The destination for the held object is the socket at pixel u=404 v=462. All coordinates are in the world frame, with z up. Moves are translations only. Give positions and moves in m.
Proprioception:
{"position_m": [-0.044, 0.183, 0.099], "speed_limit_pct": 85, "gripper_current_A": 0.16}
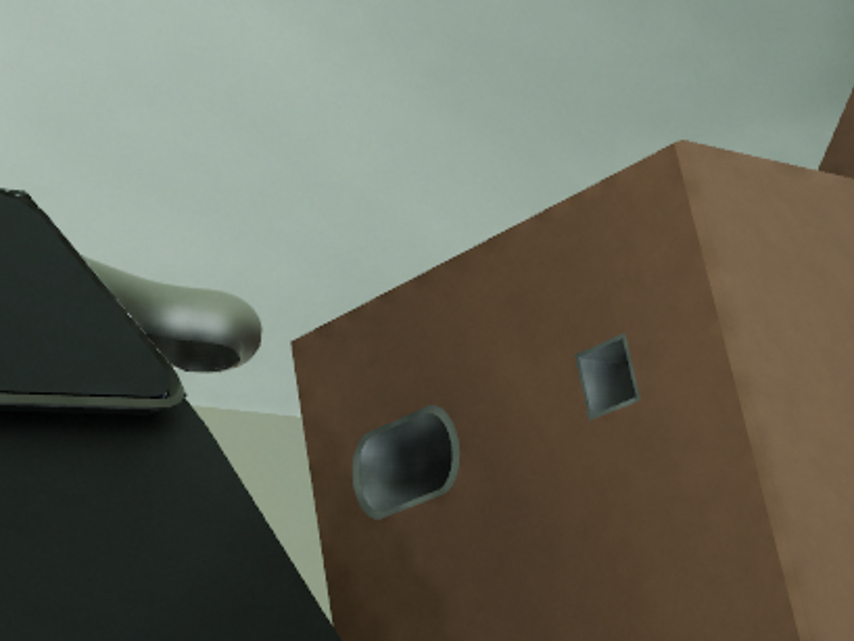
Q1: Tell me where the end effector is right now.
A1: [-0.044, 0.183, 0.099]

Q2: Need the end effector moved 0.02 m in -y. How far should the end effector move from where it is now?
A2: [0.000, -0.020, 0.000]

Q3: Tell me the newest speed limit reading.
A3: 85%
